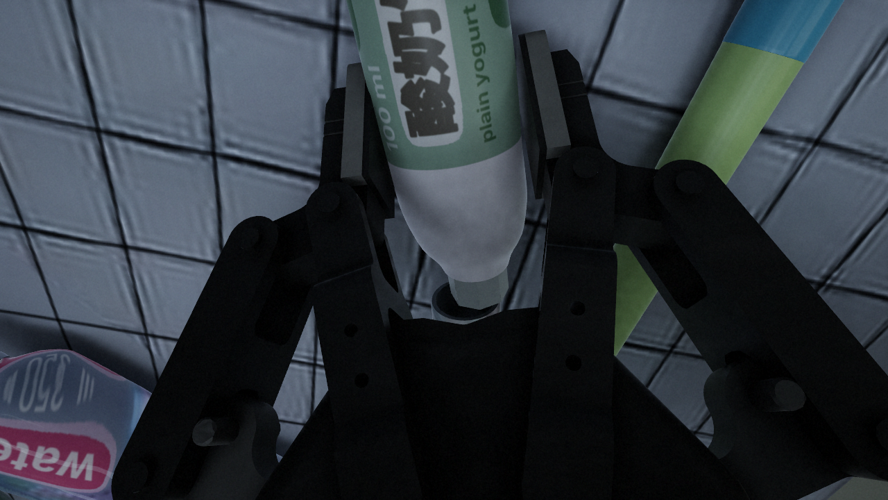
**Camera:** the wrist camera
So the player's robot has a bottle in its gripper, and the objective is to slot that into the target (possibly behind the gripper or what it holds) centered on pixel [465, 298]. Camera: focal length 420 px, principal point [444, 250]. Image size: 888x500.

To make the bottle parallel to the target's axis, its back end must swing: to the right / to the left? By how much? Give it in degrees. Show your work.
Leading end at [479, 290]
50 mm back along its center line: [456, 154]
If it were straight, that would be at [472, 150]
The difference has a component of 15.8 px to the left
At about 3.5 px/mm, that's 15.8 / 3.5 = 4.5 mm
Its back end leans asin(4.5 / 50) = 5° that way, so its leading end points to the right
=> Right, 5 deg

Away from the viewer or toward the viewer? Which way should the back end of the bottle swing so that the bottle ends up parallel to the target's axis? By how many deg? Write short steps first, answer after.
If it were straight, the bottle would be seen about 53° from end-on
It's seen about 51° from end-on
Its back end leans 53 - 51 = 2° toward the viewer, so its leading end points away from the viewer
=> Away, 2 deg

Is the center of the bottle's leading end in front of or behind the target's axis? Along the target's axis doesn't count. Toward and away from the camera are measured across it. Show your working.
Leading end at [479, 290], target at [465, 298]
Gap along the axis ≈ 5.1 mm
Pushed straight in, it lands at [480, 302]
Its miss has a component of 4.5 px toward the viewer
Scale that way ≈ 1.74 px/mm
Offset = 4.5 / 1.74 = 2.6 mm
=> In front
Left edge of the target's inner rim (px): [435, 300]
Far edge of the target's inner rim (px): [464, 280]
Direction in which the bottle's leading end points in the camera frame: [0.18, 0.83, 0.54]
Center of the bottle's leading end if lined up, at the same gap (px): [464, 287]
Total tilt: 6 deg
